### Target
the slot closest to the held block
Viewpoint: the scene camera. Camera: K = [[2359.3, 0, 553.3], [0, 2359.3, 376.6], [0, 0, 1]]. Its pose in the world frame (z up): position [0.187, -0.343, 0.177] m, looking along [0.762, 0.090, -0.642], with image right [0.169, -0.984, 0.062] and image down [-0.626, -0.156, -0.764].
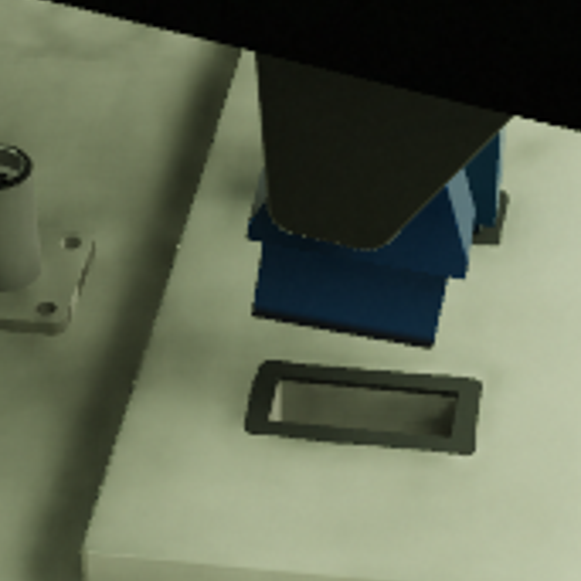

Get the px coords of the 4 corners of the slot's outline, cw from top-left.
[278, 374], [459, 391], [452, 438], [266, 420]
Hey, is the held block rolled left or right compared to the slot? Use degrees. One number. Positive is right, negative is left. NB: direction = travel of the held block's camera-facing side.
2
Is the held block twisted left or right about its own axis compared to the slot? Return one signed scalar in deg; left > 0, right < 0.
-2
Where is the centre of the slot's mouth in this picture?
[364, 406]
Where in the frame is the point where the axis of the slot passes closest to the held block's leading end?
[365, 296]
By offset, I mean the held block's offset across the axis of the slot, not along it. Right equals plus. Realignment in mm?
2.0 mm
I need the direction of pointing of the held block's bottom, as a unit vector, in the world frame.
[-0.03, 0.14, -0.99]
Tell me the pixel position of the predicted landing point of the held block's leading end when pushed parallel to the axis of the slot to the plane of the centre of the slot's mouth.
[344, 423]
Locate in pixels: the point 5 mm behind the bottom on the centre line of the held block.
[353, 274]
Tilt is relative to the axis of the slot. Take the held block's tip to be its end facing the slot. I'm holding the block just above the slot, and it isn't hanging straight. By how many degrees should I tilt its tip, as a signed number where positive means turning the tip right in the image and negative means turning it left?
8°
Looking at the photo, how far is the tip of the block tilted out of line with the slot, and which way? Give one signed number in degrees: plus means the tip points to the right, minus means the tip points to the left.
-8°
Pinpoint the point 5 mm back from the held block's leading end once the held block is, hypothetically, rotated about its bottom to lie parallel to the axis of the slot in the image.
[346, 273]
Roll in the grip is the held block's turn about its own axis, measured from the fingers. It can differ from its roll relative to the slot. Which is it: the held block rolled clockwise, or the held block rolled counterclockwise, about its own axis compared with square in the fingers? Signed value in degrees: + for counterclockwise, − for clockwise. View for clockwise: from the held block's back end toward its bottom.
1
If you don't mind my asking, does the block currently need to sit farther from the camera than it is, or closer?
farther
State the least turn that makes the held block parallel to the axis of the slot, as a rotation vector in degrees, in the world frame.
[-8, -2, 0]
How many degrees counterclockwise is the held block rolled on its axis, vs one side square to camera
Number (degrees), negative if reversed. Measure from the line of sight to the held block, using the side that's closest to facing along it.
0
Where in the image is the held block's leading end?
[345, 313]
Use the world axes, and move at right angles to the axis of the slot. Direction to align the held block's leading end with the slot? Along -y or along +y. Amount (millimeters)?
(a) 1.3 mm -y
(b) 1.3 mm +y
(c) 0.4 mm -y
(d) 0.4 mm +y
a
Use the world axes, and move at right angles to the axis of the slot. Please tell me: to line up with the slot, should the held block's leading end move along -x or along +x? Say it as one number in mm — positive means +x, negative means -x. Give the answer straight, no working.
3.1
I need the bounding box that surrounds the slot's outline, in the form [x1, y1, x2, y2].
[266, 374, 459, 438]
